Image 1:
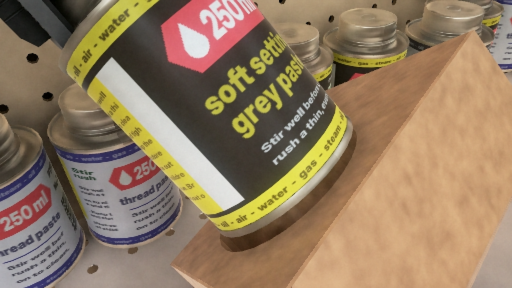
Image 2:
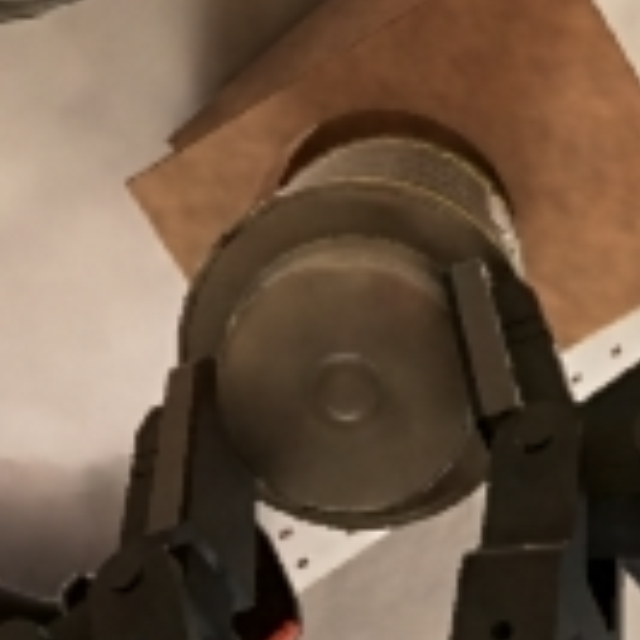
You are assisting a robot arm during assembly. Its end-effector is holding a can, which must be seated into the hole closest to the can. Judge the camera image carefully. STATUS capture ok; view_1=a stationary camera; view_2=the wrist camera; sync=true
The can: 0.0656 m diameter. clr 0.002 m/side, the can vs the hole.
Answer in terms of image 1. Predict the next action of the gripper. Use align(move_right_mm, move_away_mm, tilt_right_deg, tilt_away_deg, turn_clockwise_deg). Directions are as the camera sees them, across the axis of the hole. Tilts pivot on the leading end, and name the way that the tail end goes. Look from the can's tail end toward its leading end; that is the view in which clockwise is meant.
align(-2.2, 4.7, -1, 0, 0)
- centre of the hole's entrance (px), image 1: (284, 183)
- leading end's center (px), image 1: (282, 172)
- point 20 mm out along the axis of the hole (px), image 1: (251, 147)
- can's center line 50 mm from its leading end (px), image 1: (194, 73)
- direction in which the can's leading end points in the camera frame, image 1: [0.65, 0.73, 0.21]
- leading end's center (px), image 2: (391, 264)
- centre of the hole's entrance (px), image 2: (382, 243)
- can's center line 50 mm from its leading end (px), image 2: (372, 316)
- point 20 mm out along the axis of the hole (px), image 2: (374, 260)
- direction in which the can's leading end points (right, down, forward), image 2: [0.04, -0.13, 0.99]
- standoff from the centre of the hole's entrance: 5 mm
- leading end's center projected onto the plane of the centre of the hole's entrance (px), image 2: (393, 260)
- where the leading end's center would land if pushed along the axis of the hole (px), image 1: (291, 182)
